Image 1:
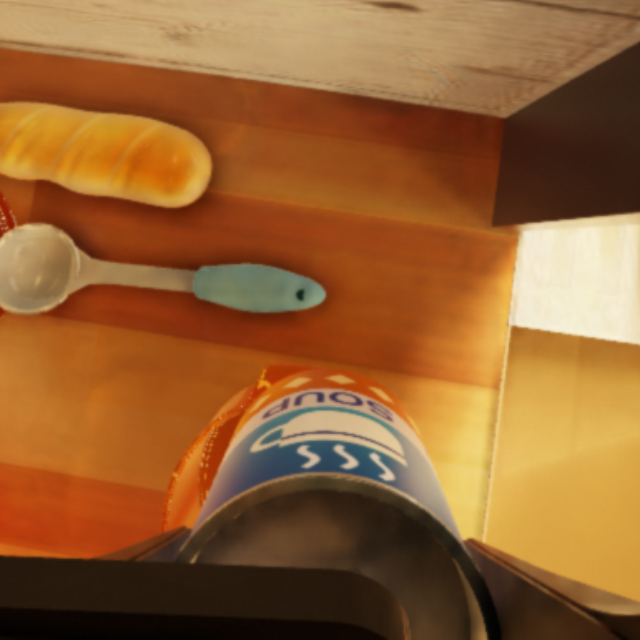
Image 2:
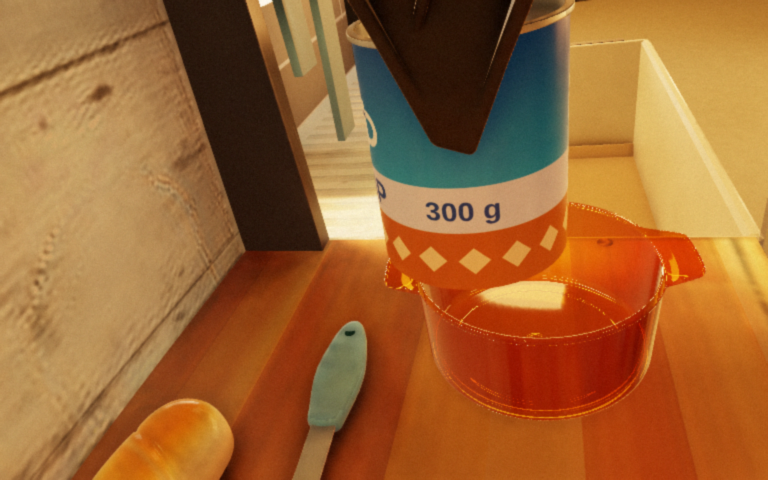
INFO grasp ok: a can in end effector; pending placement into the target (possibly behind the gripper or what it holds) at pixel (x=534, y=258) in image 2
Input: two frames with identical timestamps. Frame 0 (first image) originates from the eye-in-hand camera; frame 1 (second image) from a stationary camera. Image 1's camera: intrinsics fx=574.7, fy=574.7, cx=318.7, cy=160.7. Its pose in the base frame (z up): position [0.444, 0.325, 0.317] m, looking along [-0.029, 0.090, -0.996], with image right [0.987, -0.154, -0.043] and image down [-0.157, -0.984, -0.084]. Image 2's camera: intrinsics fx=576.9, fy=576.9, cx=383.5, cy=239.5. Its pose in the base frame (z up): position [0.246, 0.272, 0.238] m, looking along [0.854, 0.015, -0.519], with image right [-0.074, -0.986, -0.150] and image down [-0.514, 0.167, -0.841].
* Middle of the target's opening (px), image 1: (288, 530)
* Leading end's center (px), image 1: (327, 471)
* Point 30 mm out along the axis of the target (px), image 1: (278, 590)
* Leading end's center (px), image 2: (474, 237)
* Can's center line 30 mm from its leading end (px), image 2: (468, 163)
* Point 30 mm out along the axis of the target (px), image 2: (532, 181)
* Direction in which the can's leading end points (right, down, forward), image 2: [0.15, 0.85, 0.50]
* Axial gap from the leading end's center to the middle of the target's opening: 3 mm
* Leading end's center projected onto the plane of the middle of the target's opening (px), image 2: (474, 243)
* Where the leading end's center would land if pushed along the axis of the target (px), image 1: (327, 467)

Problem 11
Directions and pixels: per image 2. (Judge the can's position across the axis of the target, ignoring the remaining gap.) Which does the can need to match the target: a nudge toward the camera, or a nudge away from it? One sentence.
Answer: It needs a nudge toward the camera.

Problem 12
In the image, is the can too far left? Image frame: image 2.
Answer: Yes

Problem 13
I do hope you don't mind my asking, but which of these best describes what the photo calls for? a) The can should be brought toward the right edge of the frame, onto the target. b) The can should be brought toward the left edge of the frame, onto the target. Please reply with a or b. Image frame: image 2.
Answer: a

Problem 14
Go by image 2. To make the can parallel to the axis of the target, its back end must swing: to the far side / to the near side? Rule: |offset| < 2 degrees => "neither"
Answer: neither

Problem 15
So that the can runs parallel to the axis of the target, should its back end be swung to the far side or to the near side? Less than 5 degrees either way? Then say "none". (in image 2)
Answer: none

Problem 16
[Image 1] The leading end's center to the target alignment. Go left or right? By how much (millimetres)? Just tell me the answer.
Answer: Left, 10 mm

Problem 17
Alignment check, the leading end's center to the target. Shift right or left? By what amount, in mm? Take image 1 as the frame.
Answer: Left, 10 mm
